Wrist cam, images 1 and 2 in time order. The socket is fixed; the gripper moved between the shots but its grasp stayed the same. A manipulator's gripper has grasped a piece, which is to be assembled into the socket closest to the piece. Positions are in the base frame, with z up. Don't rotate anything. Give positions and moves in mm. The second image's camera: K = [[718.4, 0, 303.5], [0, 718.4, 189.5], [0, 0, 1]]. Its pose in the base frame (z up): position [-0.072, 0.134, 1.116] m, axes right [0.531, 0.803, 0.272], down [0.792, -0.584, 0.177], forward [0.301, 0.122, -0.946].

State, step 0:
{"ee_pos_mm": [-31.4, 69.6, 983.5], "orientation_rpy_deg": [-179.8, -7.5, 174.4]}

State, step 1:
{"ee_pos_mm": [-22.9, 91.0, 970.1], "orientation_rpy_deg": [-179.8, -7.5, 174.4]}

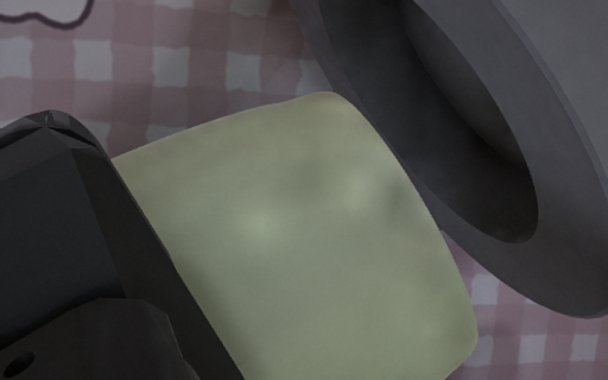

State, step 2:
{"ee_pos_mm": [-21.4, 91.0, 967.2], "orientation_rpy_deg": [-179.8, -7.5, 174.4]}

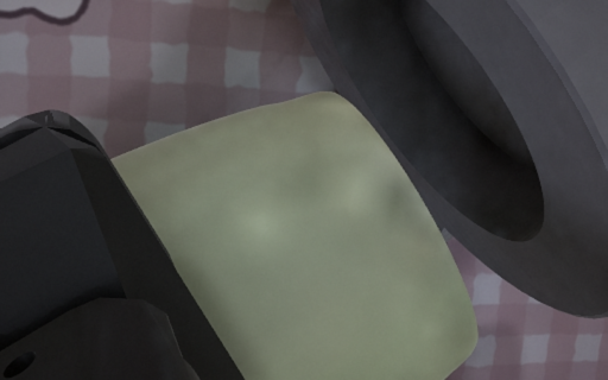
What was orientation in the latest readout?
[-179.8, -7.5, 174.4]

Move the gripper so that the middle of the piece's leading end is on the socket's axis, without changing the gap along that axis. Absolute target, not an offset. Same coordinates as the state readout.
[-37.0, 91.0, 961.6]
